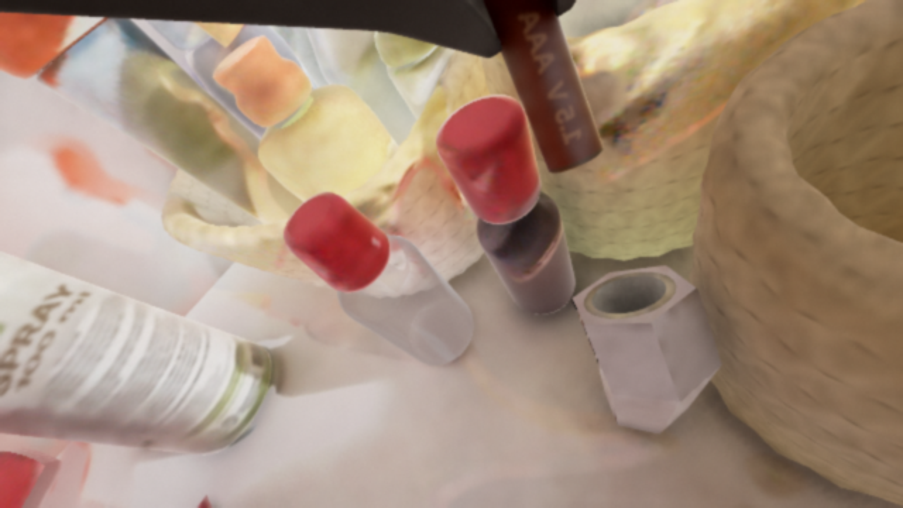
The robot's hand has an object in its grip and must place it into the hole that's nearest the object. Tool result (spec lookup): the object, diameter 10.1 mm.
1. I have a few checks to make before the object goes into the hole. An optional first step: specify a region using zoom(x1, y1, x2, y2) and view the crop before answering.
zoom(300, 0, 780, 480)
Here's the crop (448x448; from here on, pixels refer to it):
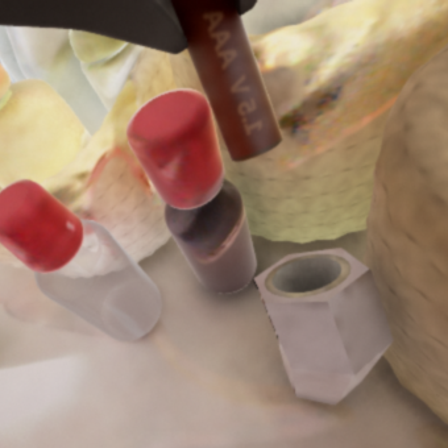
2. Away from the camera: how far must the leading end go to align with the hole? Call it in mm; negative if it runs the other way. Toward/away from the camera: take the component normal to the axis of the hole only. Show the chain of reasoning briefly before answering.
Leading end at (257, 151), hole at (304, 274)
Gap along the axis ≈ 30.9 mm
Pushed straight in, it lands at (306, 281)
Its miss has a component of 7.4 px nearer to the camera
Scale that way ≈ 2.3 px/mm
Offset = 7.4 / 2.3 = 3.2 mm
So: 3.2
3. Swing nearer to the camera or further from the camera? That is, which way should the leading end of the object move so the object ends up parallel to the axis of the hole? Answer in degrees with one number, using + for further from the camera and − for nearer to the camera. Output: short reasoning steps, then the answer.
If it were straight, the object would be seen about 82° from end-on
It's seen about 80° from end-on
Its rear end leans 82 - 80 = 2° nearer to the camera, so its leading end points further from the camera
So: -2
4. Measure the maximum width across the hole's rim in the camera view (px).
71
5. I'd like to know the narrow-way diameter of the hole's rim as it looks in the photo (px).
33
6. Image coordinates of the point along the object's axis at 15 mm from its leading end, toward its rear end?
(229, 77)
